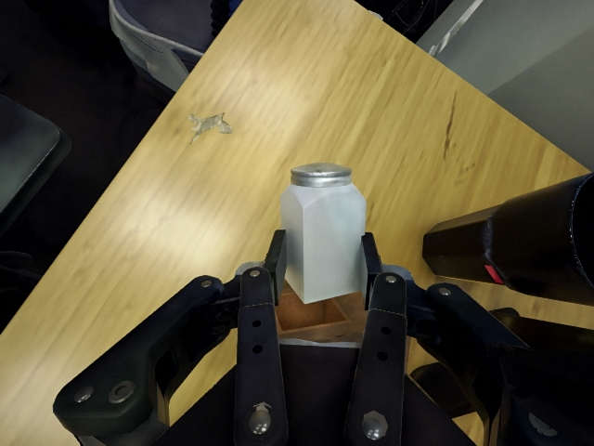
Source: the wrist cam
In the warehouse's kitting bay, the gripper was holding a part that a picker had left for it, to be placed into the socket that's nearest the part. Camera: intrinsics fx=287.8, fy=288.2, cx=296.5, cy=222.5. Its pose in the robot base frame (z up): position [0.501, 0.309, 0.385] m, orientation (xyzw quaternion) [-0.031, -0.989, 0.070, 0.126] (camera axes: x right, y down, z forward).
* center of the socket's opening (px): (305, 307)
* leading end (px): (320, 283)
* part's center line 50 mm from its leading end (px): (320, 197)
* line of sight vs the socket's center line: 58°
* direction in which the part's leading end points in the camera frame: [0.02, 0.96, 0.29]
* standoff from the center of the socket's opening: 16.4 mm
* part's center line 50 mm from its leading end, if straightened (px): (322, 197)
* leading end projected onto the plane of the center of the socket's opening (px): (319, 308)
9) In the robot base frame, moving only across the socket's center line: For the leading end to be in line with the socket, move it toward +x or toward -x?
+x
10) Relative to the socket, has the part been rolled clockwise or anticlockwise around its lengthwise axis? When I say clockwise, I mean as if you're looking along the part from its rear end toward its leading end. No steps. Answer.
anticlockwise
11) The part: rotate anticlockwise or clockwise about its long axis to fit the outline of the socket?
clockwise
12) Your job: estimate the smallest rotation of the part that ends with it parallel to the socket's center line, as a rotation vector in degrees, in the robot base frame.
[1, -1, -1]
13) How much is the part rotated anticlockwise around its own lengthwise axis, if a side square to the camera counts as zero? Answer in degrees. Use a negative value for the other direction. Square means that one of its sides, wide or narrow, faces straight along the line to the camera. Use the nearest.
26
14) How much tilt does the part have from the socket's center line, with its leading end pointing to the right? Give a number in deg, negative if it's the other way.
1
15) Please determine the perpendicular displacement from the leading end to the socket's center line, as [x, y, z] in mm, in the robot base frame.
[7.9, -1.0, -2.7]
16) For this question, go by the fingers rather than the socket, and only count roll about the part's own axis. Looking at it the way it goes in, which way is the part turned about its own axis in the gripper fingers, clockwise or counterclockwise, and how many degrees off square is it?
27° counterclockwise
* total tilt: 2°
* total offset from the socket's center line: 8.4 mm
